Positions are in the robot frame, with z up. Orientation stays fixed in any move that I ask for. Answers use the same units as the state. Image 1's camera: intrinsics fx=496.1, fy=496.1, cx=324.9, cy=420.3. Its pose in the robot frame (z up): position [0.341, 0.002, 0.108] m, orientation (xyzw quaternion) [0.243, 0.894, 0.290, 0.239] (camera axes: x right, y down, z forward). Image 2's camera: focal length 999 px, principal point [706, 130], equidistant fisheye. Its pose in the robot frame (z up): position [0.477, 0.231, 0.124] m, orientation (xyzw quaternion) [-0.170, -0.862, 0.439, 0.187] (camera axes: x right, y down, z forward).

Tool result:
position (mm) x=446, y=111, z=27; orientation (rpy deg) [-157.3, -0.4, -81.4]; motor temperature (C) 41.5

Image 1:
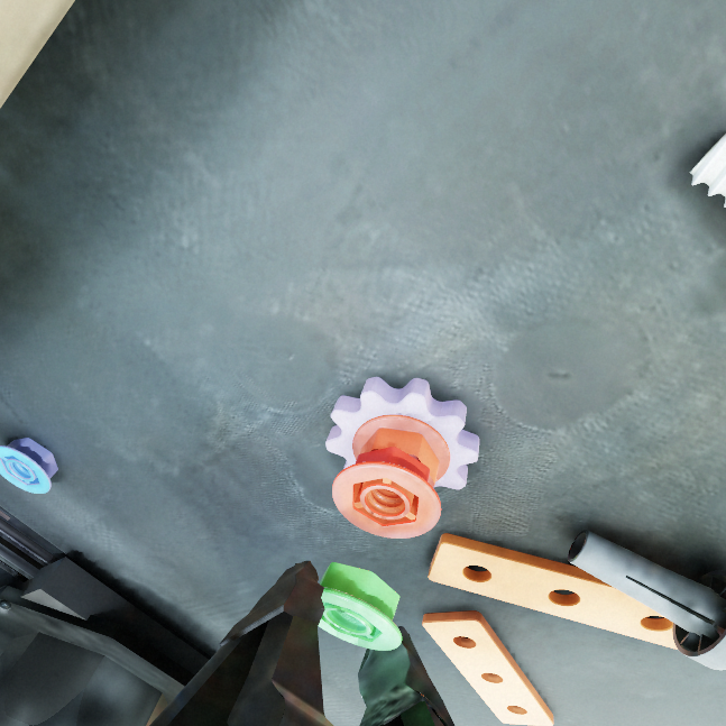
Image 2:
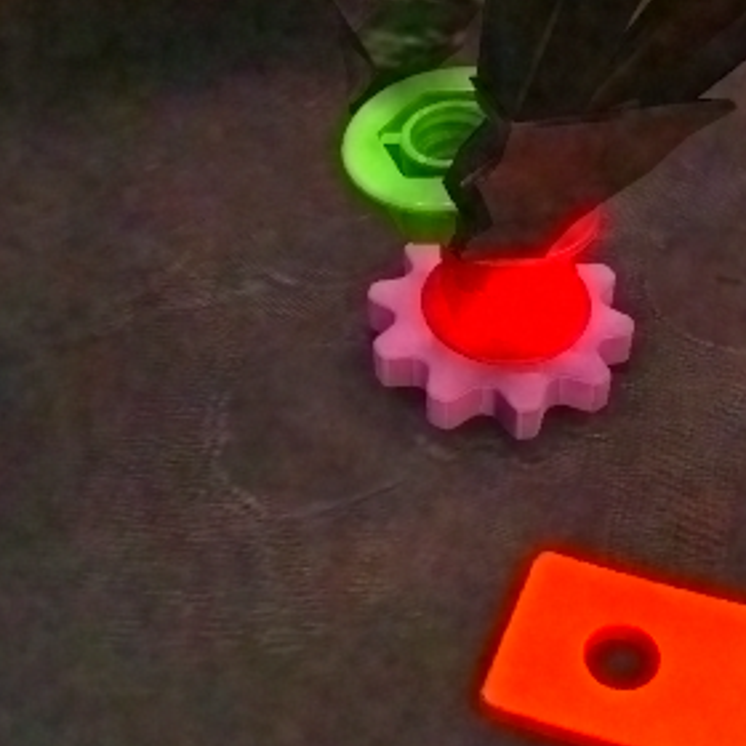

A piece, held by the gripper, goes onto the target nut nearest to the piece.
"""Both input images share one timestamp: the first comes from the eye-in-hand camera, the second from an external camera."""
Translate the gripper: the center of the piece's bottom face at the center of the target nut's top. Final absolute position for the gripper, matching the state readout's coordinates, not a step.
x=431, y=95, z=10

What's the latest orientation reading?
[-157.3, -0.4, -81.4]
